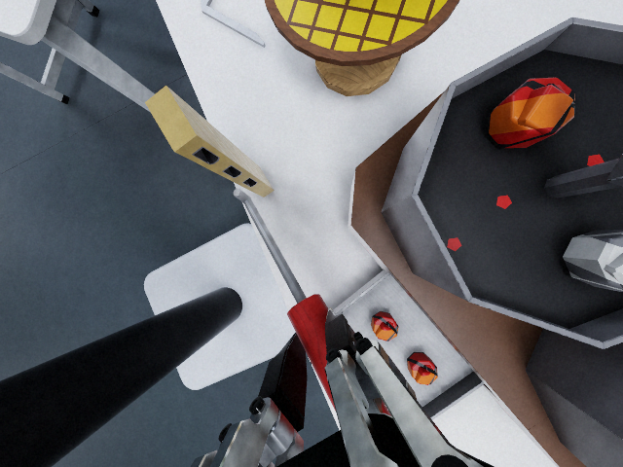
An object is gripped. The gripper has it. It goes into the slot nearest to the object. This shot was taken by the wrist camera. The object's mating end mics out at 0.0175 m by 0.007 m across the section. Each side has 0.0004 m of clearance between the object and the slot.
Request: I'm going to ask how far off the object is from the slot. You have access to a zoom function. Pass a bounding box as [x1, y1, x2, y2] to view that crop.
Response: [190, 150, 290, 250]
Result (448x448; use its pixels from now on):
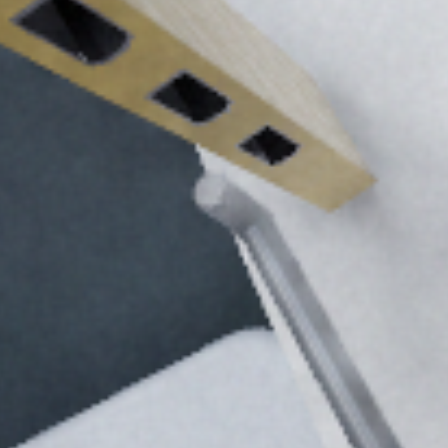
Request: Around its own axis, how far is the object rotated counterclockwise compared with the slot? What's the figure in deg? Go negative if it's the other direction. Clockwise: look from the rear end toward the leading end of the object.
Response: 0
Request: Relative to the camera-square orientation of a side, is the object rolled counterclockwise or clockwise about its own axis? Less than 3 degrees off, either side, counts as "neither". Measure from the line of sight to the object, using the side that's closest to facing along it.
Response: Counterclockwise
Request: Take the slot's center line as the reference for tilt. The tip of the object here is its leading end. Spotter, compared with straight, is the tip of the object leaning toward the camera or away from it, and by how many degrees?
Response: Away from the camera, 18°
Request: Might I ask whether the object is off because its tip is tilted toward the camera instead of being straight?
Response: No
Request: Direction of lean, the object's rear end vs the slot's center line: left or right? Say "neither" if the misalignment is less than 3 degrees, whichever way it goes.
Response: neither
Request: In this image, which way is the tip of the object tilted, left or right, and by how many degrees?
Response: Right, 2 degrees
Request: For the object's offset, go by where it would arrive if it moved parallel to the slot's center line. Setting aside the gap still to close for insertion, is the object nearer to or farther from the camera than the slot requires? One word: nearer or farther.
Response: farther
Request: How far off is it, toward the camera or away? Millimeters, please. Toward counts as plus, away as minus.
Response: -8.8 mm
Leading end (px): (230, 196)
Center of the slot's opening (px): (193, 100)
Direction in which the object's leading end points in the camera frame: [-0.51, -0.77, 0.39]
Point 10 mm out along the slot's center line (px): (221, 145)
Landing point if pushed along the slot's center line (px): (189, 129)
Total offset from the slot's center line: 9.4 mm
